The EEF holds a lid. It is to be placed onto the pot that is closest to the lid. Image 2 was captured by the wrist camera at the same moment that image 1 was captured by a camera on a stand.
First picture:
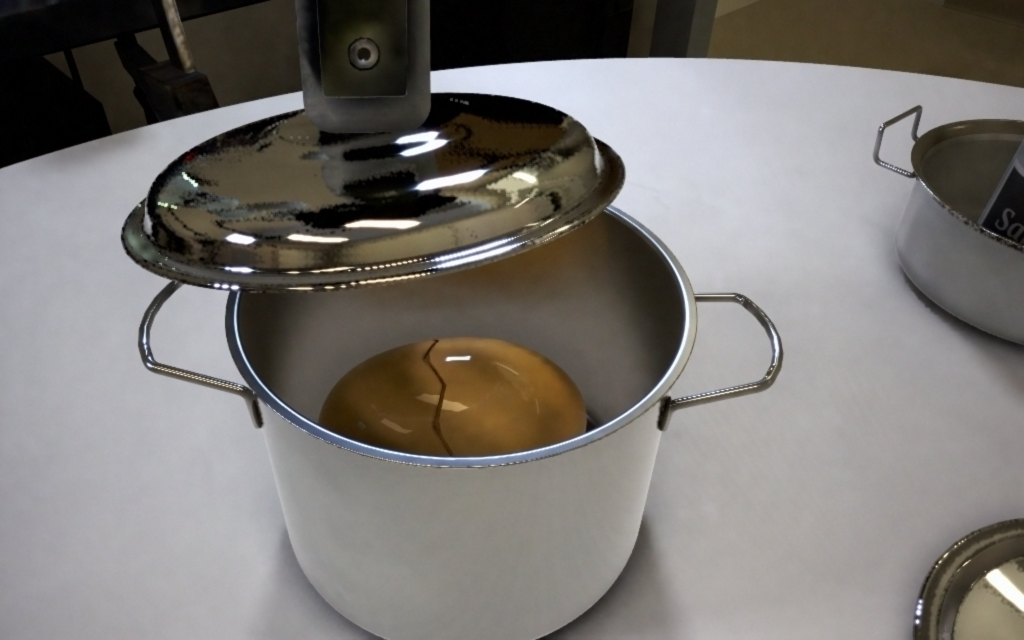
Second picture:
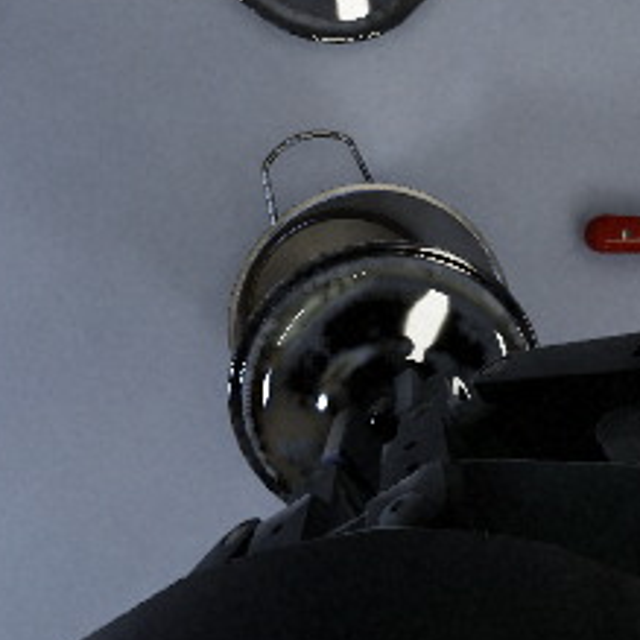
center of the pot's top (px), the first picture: [465, 286]
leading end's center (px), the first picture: [380, 184]
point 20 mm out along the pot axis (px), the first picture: [464, 203]
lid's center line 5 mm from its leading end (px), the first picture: [376, 159]
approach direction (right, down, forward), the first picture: [-0.03, 0.77, 0.64]
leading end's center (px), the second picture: [390, 398]
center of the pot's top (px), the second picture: [378, 331]
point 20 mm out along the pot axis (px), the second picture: [391, 338]
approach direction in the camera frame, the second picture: [-0.26, -0.14, 0.96]
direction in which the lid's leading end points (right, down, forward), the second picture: [-0.12, -0.32, 0.94]
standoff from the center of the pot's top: 19.1 mm
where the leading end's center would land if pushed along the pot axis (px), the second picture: [378, 386]
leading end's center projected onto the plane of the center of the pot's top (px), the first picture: [387, 263]
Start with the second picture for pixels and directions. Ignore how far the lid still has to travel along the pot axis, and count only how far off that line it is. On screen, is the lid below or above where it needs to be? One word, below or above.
below
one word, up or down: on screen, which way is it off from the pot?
down
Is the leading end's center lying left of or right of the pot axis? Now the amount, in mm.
left, 0.3 mm
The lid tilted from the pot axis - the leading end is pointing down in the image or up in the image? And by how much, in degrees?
up, 10.7 deg
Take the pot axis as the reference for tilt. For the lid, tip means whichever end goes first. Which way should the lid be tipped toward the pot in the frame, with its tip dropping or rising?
dropping
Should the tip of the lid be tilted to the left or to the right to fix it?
The tip should be tilted to the left.
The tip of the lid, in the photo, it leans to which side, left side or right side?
right
